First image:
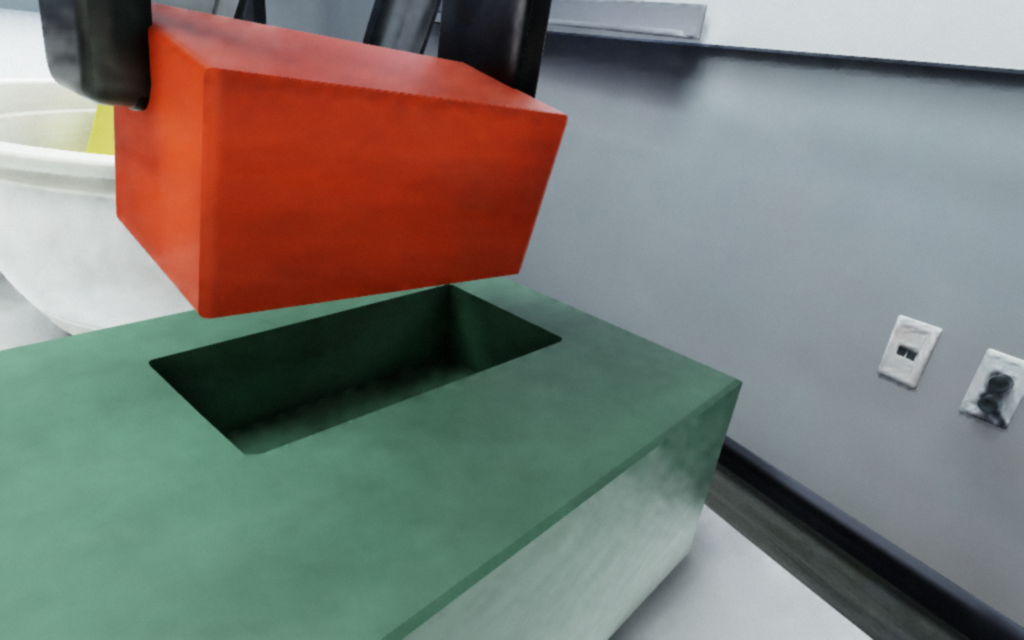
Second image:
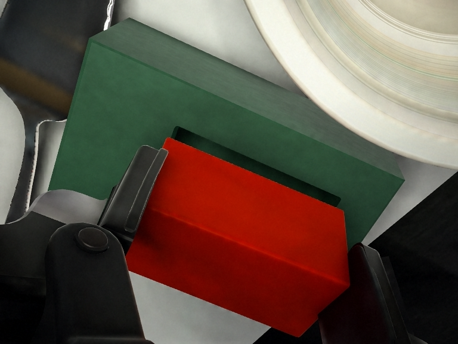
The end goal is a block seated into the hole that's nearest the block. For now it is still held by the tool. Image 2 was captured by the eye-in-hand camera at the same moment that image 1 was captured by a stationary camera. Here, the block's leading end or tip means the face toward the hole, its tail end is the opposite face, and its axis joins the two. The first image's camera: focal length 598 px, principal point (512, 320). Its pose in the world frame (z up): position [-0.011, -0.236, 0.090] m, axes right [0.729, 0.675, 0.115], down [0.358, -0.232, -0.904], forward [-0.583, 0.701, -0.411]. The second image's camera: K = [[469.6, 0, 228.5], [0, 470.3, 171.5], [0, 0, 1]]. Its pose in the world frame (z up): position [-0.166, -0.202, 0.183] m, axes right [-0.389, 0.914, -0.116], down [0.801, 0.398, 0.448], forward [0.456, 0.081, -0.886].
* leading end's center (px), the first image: (345, 251)
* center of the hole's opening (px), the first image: (380, 349)
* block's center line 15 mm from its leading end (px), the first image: (361, 164)
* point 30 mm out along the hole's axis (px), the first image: (385, 171)
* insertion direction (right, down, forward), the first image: [-0.11, 0.90, 0.41]
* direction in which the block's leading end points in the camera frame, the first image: [-0.30, 0.83, 0.48]
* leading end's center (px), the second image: (239, 204)
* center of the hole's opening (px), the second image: (240, 200)
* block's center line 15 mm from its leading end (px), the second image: (233, 239)
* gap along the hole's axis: 16 mm
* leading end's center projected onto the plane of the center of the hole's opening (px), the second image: (243, 181)
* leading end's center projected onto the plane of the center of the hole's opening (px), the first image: (345, 335)

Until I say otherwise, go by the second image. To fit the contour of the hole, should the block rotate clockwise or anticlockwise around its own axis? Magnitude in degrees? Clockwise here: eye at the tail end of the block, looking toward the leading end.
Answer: 1.3° anticlockwise

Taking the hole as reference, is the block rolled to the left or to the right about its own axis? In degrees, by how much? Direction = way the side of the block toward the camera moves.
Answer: 1.3° right

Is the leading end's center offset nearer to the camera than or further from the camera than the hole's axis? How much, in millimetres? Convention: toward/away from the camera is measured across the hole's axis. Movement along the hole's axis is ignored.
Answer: 8 mm nearer

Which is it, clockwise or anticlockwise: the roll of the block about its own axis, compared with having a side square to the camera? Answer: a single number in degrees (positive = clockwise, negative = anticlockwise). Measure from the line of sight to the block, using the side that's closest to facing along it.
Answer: +16.1

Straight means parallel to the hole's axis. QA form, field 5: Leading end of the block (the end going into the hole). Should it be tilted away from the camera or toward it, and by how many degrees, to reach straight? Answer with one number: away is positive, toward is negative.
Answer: 11.9°

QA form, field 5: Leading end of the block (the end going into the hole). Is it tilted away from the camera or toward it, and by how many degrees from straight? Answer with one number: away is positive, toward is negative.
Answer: -11.9°
